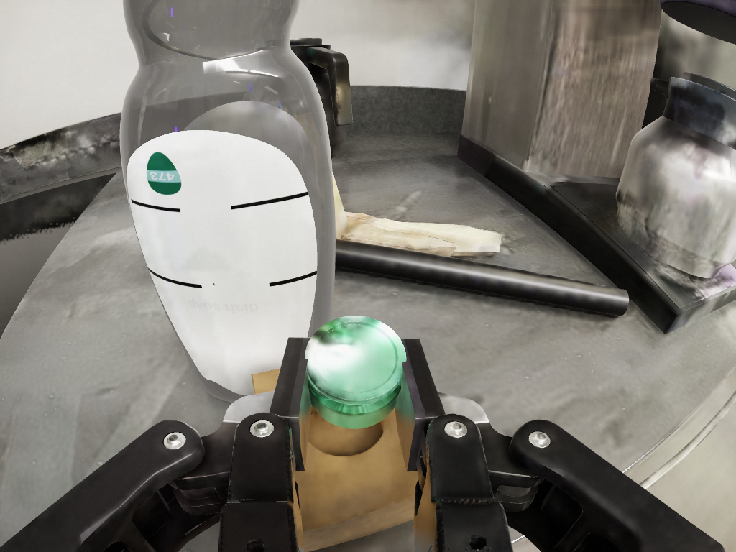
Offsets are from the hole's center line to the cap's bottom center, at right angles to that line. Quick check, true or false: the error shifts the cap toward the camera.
True
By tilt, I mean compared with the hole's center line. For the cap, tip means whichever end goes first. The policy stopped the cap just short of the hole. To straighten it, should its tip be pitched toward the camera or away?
Its tip should be pitched toward the camera.
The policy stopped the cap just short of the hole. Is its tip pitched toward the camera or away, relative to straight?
Its tip is pitched away from the camera.
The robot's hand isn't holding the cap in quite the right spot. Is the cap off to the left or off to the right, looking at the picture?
It's off to the right.
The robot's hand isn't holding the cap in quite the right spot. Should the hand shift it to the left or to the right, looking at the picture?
It should shift it to the left.
